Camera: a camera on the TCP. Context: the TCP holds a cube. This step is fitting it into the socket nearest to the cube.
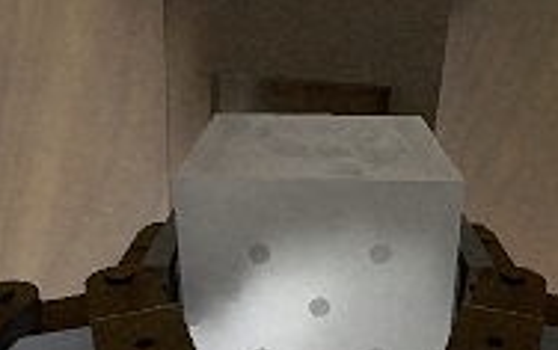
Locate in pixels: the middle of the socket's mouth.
(301, 171)
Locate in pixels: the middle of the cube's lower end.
(318, 211)
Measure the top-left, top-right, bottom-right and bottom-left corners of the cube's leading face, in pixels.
(213, 113), (421, 115), (409, 297), (224, 297)
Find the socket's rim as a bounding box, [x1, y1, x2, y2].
[209, 72, 401, 257]
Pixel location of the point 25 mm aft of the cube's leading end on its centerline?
(318, 249)
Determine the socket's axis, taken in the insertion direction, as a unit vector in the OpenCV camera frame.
[-0.06, -0.37, 0.93]
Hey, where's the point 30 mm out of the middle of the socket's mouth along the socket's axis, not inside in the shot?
(301, 205)
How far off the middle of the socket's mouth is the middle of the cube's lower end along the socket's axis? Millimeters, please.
Unclear at this size: probably 10 to 31 mm. A closer look would settle it.
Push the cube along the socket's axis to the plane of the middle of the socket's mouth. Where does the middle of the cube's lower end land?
(317, 185)
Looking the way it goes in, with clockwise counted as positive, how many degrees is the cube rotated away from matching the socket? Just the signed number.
-3
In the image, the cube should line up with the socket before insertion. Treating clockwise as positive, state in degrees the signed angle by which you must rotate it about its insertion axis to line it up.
+3°
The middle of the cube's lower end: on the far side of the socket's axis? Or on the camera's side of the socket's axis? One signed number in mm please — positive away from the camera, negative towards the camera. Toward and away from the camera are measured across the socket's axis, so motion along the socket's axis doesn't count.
4.6
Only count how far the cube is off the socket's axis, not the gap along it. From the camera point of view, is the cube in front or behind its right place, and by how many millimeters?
Behind, 4.6 mm
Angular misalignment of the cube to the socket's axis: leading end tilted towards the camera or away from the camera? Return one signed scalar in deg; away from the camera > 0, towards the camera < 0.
-1
